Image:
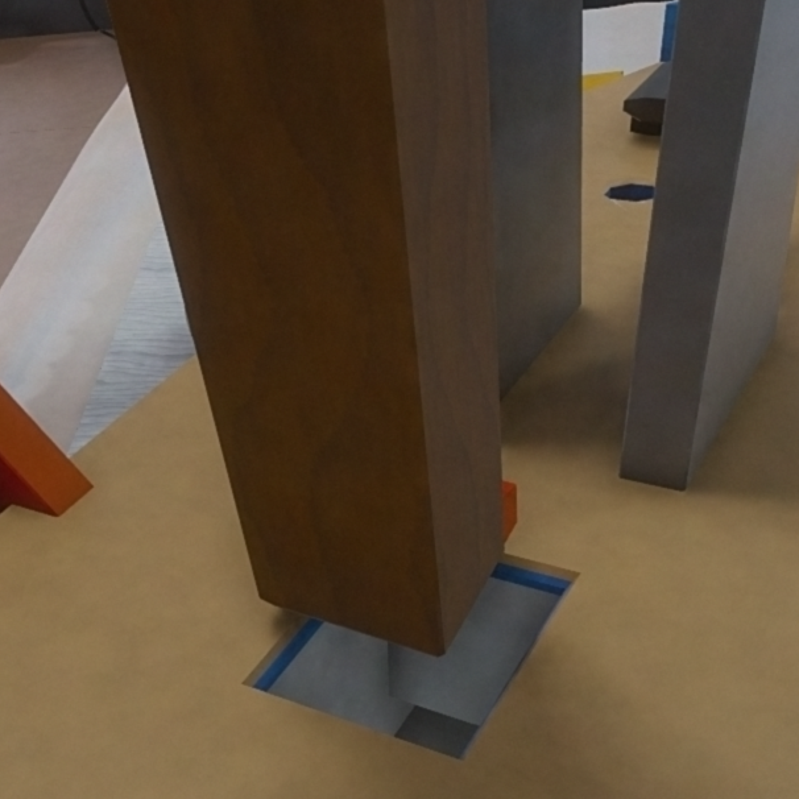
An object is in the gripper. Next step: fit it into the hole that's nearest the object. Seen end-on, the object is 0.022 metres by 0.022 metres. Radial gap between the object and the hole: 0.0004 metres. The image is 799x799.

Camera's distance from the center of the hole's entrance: 13.4 cm
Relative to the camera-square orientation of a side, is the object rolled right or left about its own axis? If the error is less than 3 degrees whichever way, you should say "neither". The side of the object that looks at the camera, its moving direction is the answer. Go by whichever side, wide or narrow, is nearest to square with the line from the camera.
Left
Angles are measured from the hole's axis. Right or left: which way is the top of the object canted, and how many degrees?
Left, 4 degrees
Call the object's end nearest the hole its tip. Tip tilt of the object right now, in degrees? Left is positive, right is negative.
-4°
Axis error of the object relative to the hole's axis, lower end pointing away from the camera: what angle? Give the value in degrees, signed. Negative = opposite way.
10
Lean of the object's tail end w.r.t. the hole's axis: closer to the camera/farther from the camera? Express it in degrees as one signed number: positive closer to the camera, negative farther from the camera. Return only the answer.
10
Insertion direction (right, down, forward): [0.11, 0.78, 0.62]
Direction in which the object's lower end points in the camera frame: [0.19, 0.66, 0.73]
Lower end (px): (394, 566)
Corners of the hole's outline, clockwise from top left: (380, 522), (577, 573), (461, 758), (244, 683)
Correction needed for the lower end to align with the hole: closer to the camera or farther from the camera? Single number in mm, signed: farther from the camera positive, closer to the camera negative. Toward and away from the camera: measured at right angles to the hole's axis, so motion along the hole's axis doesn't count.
-6.7
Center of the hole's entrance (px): (416, 626)
